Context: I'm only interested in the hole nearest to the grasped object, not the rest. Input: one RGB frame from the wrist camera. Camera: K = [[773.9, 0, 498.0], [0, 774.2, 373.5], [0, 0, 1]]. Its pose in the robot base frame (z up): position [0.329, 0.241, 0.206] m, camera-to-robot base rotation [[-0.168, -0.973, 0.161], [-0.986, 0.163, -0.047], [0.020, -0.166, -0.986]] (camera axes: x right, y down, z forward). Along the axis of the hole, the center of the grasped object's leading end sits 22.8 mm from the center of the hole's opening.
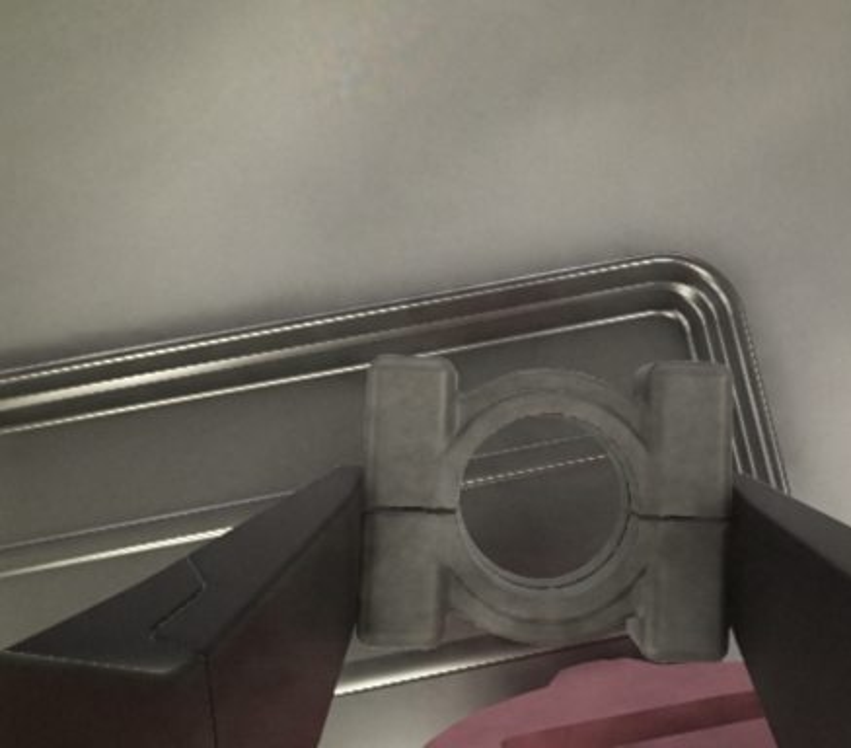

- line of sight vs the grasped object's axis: 75°
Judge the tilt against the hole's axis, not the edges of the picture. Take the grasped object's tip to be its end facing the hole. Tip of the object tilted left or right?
Left
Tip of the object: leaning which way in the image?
Left
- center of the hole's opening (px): [643, 724]
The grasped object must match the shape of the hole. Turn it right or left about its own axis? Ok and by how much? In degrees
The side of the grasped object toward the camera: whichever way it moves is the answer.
1° right
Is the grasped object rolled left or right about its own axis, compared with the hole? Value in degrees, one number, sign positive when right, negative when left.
-1
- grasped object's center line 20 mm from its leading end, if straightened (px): [515, 500]
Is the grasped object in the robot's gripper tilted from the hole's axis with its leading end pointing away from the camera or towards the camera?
away
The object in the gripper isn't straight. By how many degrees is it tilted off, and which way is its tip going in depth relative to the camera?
5°, tip away from the camera
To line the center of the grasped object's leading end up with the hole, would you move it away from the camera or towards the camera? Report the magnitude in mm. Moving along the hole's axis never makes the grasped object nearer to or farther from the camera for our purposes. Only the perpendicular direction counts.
38 mm away
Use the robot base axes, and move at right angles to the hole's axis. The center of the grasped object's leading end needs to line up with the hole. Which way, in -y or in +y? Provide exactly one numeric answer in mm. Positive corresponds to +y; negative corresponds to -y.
-17
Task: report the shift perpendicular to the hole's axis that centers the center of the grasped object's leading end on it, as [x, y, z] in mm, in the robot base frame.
[0.0, -17.1, -36.7]
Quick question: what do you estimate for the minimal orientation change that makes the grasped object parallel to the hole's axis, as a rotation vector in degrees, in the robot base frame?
[0, 6, 12]
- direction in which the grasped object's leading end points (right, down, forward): [-0.04, 1.00, -0.07]
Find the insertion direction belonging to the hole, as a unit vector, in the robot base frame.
[-1.00, 0.00, 0.00]
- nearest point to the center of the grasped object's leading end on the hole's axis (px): [618, 594]
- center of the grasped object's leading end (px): [541, 647]
